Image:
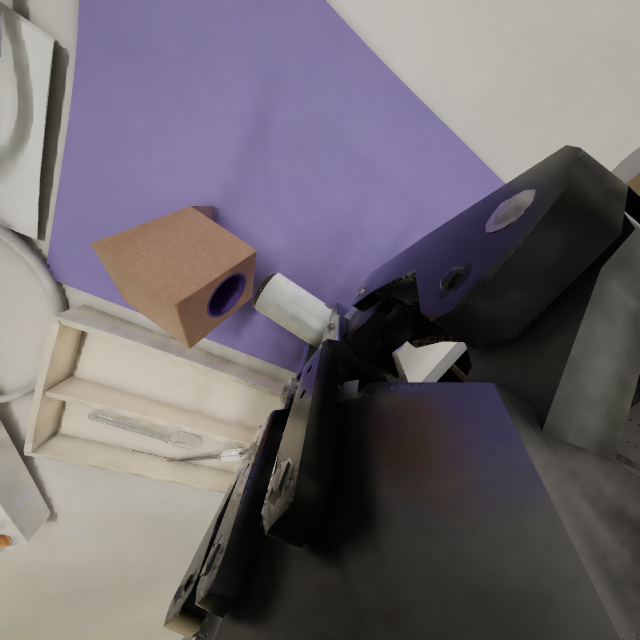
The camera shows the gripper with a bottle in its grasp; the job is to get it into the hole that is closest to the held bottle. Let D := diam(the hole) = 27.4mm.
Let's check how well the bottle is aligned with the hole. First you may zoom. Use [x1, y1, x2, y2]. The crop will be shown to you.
[180, 160, 370, 350]
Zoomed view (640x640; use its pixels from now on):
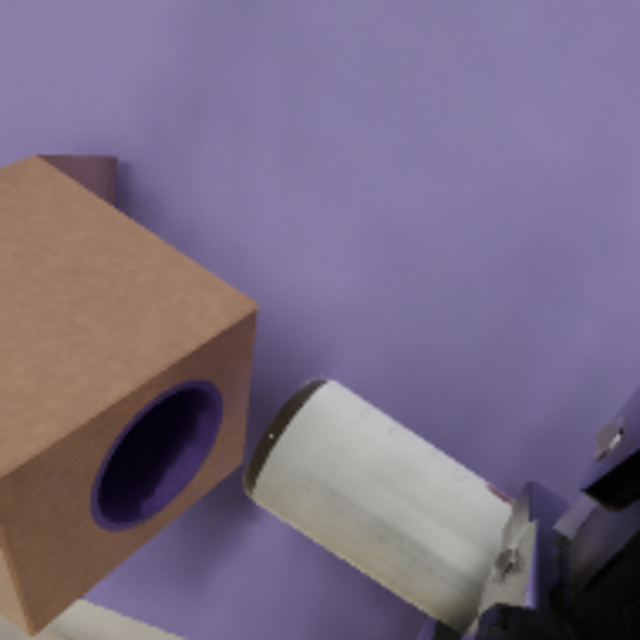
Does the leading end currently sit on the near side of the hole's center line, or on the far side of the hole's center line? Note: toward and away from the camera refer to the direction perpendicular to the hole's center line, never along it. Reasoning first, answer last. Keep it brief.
Leading end at (281, 432), hole at (161, 457)
Gap along the axis ≈ 15.7 mm
Pushed straight in, it lands at (205, 380)
Its miss has a component of 9.9 px to the near side
Scale that way ≈ 2.83 px/mm
Offset = 9.9 / 2.83 = 3.5 mm
So: near side
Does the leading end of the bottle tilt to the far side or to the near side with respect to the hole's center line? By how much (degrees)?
8° to the near side
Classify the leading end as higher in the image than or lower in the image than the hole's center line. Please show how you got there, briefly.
Leading end at (281, 432), hole at (161, 457)
Gap along the axis ≈ 15.7 mm
Pushed straight in, it lands at (205, 380)
Its miss has a component of 88.1 px toward the top of the picture
Scale that way ≈ 5.95 px/mm
Offset = 88.1 / 5.95 = 14.8 mm
So: higher
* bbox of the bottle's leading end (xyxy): [238, 372, 321, 491]
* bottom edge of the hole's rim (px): (112, 523)
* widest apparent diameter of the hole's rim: 163 px
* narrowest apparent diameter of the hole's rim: 76 px
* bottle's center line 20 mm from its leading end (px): (382, 499)
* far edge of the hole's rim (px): (192, 473)
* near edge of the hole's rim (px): (123, 437)
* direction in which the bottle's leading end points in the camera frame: [-0.83, -0.55, -0.06]
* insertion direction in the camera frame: [-0.82, -0.56, 0.09]
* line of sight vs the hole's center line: 64°
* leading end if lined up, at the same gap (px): (235, 508)
